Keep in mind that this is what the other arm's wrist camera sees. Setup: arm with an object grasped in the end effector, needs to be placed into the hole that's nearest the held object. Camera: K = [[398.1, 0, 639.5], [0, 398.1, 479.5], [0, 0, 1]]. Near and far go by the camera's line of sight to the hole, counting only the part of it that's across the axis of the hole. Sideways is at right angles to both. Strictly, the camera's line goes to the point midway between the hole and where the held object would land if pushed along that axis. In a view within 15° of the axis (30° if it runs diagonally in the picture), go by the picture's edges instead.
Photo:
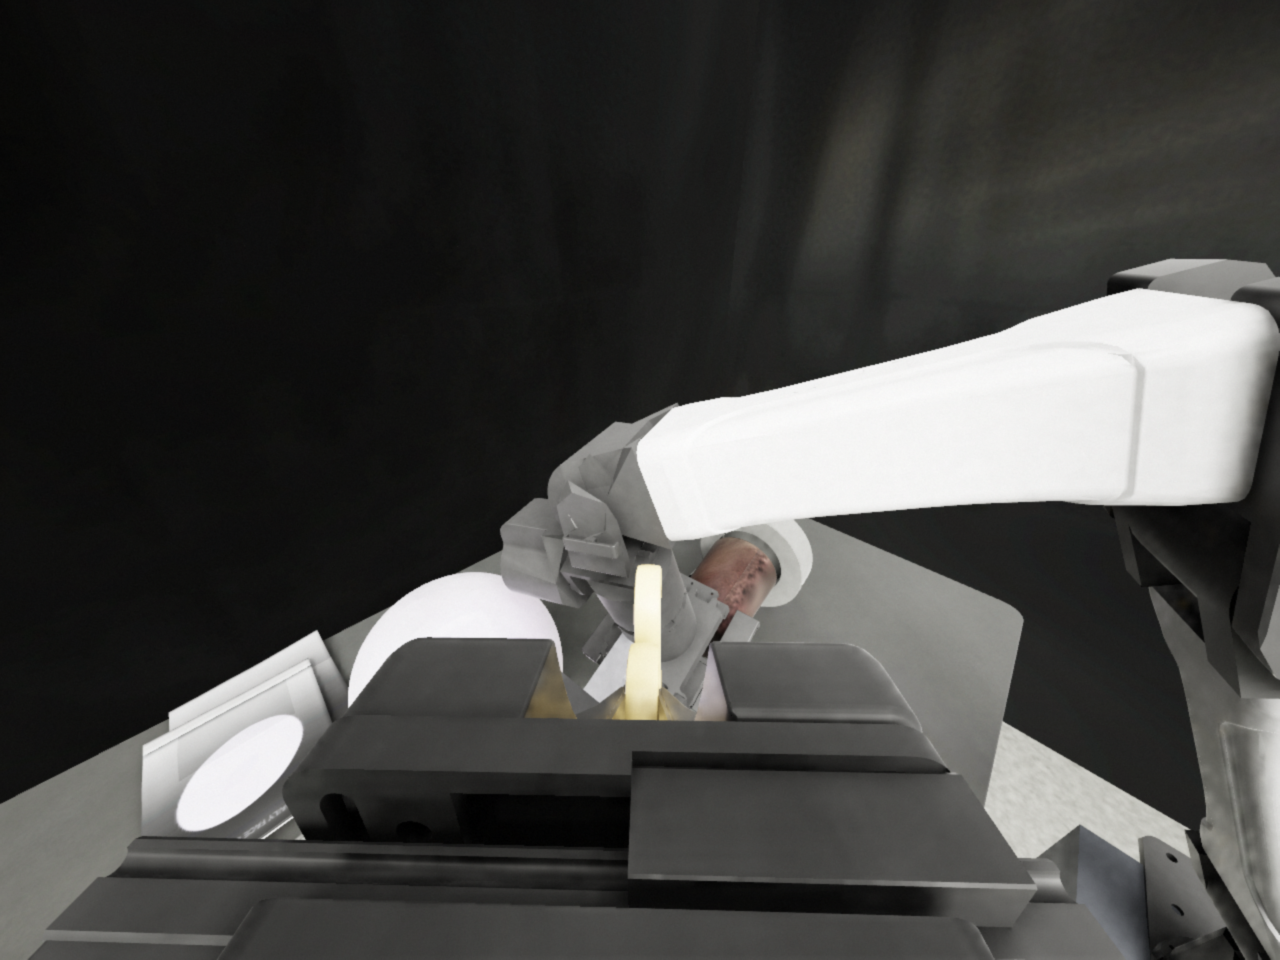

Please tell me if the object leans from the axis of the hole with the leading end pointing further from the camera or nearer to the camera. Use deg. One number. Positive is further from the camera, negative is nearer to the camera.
-7

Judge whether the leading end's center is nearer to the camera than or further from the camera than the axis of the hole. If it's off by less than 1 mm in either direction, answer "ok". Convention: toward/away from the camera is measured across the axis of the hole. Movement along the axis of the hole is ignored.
Nearer

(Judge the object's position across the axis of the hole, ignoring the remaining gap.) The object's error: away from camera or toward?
Toward the camera.
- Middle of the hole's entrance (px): (746, 561)
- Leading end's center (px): (742, 564)
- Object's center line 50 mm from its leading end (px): (722, 594)
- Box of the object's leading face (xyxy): [711, 536, 776, 591]
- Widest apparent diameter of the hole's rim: 73 px
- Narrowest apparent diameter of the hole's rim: 50 px
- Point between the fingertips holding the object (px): (705, 629)
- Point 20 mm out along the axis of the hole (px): (739, 570)
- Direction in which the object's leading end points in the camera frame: [0.60, -0.51, 0.61]
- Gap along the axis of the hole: 12 mm
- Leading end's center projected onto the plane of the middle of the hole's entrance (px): (747, 559)
